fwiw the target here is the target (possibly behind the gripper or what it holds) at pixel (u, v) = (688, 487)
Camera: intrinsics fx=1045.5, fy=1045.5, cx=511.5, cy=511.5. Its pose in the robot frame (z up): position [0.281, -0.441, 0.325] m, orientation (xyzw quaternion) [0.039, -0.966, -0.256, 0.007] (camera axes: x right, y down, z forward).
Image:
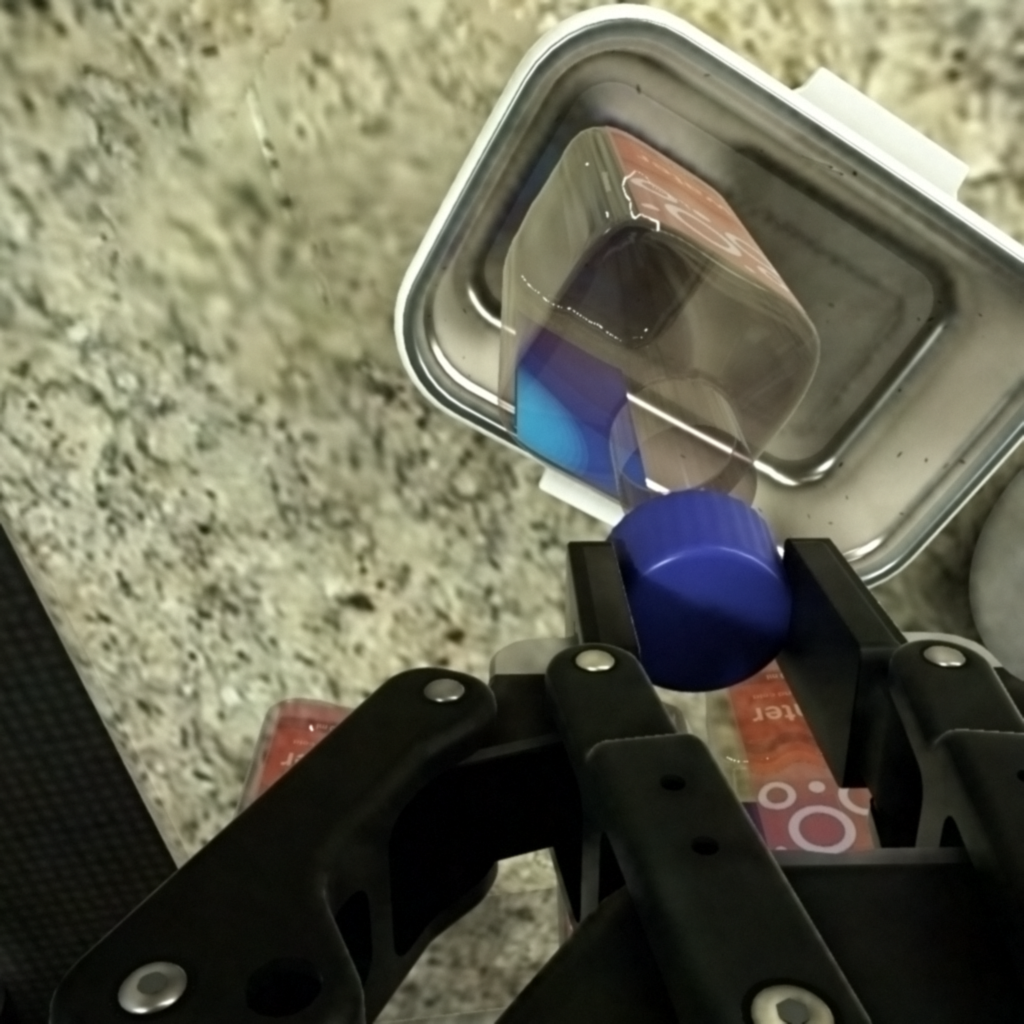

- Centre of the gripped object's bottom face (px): (687, 566)
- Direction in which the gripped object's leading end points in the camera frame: [-0.01, -0.52, 0.85]
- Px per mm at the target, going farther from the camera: 4.7
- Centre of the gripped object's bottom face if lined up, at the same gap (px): (702, 536)
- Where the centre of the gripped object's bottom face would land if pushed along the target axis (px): (674, 516)

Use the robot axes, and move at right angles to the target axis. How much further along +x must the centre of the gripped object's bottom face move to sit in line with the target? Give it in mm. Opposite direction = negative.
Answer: -1.6

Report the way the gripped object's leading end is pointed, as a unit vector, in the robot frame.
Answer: [0.01, -0.03, -1.00]

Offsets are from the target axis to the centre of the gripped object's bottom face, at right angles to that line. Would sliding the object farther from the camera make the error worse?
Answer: Yes

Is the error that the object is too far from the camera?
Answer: Yes

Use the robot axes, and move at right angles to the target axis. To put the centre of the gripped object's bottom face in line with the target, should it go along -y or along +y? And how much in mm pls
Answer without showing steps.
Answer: 6.3 mm -y

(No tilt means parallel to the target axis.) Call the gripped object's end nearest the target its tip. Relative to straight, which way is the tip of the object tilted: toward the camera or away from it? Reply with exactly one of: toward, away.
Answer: toward

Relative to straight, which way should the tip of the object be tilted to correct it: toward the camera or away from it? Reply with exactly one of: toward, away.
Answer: away

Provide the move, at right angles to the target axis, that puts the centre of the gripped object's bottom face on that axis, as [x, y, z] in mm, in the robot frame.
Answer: [-1.6, -6.3, 0.0]
